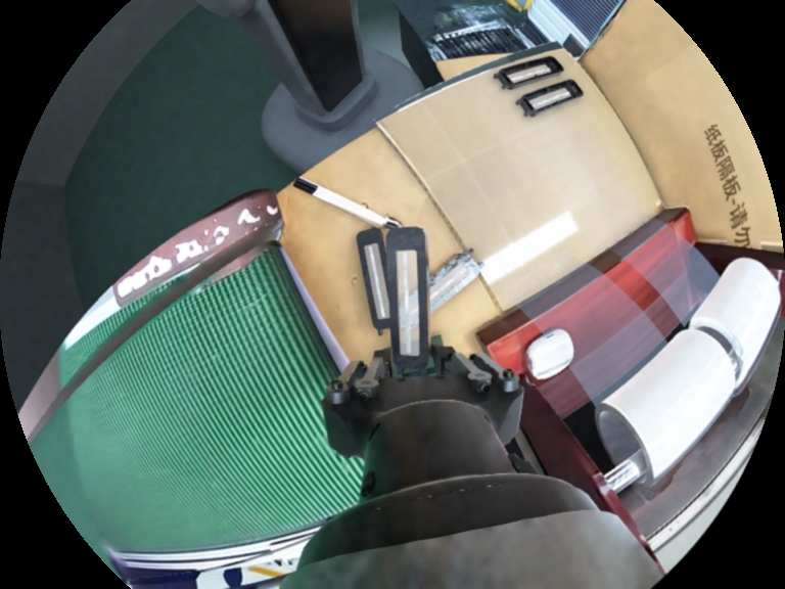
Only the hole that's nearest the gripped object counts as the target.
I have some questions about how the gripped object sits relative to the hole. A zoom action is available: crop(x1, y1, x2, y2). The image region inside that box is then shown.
crop(290, 240, 480, 430)
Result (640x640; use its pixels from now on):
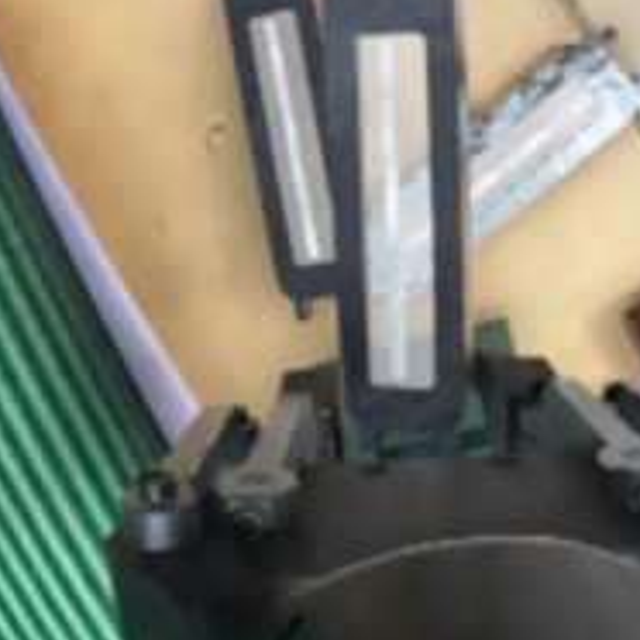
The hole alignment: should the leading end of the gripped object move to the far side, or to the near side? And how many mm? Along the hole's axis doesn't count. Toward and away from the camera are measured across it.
Hard to tell from this view: somewhere between 2.0 mm to the near side and 8.0 mm to the far side. A closer look or another angle would help.
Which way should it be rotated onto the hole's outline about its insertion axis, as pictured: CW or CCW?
CCW
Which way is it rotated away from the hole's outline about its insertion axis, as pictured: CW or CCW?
CW
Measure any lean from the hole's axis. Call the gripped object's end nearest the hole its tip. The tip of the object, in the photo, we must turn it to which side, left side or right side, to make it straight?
right
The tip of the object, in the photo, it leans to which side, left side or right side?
left
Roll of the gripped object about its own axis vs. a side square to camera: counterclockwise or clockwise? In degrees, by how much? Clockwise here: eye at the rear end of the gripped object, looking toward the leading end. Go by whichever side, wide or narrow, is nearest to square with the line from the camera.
clockwise, 15°
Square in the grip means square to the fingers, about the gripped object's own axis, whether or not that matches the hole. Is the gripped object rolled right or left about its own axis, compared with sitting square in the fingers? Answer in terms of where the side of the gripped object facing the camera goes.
left
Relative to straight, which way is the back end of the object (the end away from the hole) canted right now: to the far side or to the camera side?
Camera side
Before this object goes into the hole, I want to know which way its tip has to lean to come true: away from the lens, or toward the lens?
Toward the lens
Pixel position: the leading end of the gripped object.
[410, 447]
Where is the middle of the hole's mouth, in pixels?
[432, 448]
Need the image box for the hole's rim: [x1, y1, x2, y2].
[370, 423, 494, 474]
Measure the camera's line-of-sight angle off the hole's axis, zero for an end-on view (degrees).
66°
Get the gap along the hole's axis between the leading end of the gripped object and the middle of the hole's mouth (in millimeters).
3.9 mm
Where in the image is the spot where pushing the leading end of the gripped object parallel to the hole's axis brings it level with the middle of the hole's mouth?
[414, 460]
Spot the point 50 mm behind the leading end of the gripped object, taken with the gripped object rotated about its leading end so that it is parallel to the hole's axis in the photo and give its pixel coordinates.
[356, 267]
